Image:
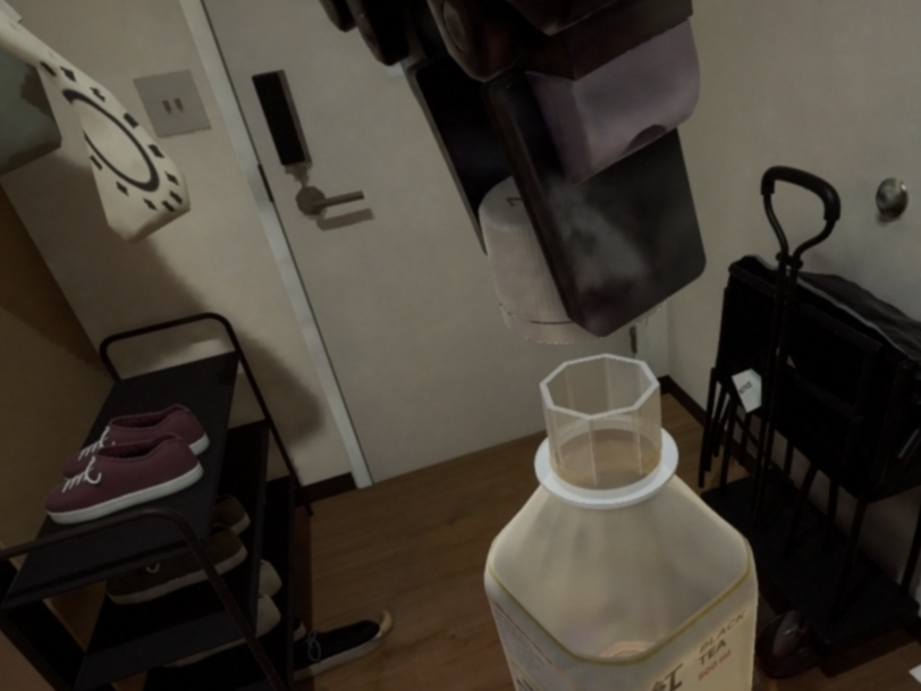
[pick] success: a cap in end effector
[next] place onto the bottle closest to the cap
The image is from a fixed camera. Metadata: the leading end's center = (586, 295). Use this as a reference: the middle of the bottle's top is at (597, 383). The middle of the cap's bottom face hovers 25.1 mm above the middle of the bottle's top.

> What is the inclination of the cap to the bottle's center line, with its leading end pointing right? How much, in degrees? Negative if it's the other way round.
+5.6
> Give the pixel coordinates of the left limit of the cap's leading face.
(503, 312)
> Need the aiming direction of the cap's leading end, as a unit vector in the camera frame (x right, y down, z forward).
[0.23, 0.78, 0.57]
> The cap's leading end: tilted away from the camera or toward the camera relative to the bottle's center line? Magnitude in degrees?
away, 4.0°
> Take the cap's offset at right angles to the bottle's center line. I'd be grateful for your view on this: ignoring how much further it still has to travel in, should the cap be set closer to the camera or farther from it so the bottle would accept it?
farther
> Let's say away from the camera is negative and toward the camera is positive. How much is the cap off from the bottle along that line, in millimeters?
+10 mm
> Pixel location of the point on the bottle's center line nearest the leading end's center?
(586, 275)
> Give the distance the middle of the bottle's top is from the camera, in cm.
13.9 cm
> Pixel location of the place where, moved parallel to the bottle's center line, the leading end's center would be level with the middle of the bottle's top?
(598, 409)
